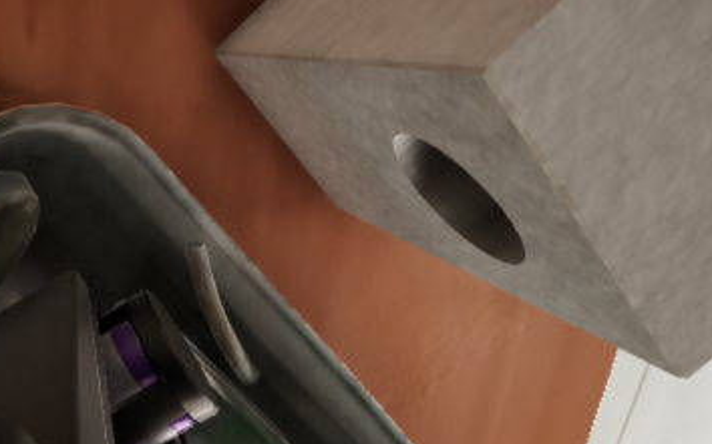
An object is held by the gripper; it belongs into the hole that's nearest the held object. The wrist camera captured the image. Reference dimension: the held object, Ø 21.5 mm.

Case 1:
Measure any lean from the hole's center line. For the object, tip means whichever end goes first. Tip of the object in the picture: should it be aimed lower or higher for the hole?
higher

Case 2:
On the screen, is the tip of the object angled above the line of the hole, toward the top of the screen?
No

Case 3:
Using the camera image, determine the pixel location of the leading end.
(183, 348)

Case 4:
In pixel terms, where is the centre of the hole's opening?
(456, 200)

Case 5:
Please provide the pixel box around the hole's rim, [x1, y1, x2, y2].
[393, 133, 525, 264]

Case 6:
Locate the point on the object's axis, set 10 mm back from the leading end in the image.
(127, 382)

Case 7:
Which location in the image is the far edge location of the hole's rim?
(436, 212)

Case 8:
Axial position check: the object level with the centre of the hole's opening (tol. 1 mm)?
no

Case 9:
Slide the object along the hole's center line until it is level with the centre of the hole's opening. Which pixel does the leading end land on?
(401, 150)
